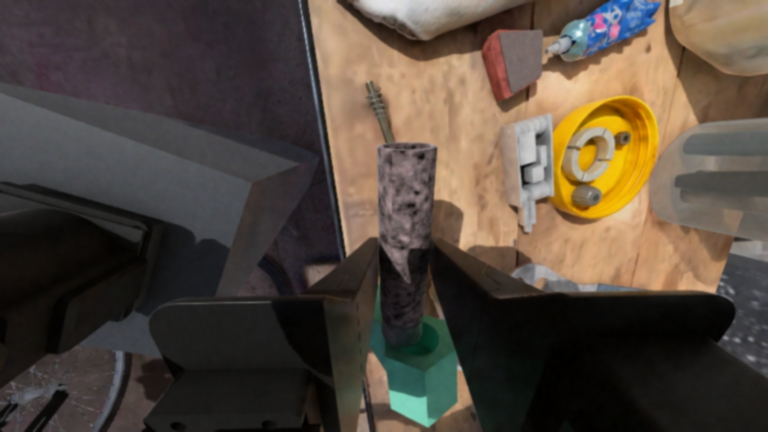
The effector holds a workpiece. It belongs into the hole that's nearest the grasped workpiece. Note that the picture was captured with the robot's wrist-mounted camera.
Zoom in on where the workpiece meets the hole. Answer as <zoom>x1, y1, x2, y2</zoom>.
<zoom>280, 220, 490, 430</zoom>
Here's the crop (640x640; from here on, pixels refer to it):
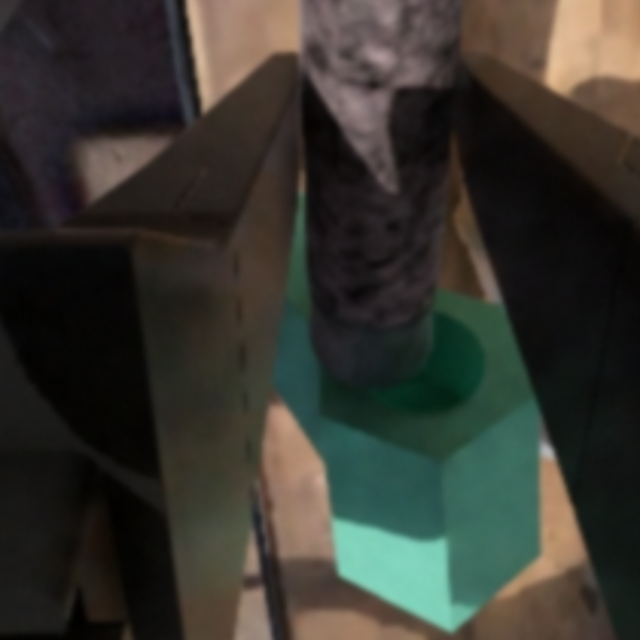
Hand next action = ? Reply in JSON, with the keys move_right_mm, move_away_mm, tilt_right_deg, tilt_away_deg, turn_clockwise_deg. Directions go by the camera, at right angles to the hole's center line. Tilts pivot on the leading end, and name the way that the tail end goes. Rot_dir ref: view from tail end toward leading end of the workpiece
{"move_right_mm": 8.4, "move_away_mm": -2.9, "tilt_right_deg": -5, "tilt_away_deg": 7, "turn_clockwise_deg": 0}
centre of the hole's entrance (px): (418, 356)
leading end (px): (370, 336)
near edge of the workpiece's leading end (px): (372, 394)
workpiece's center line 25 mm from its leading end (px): (372, 231)
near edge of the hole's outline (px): (425, 414)
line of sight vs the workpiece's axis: 40 degrees
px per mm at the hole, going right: 5.6
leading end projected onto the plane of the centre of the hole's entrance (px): (371, 346)
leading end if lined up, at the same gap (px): (417, 346)
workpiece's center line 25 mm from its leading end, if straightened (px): (358, 219)
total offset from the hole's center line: 8.9 mm
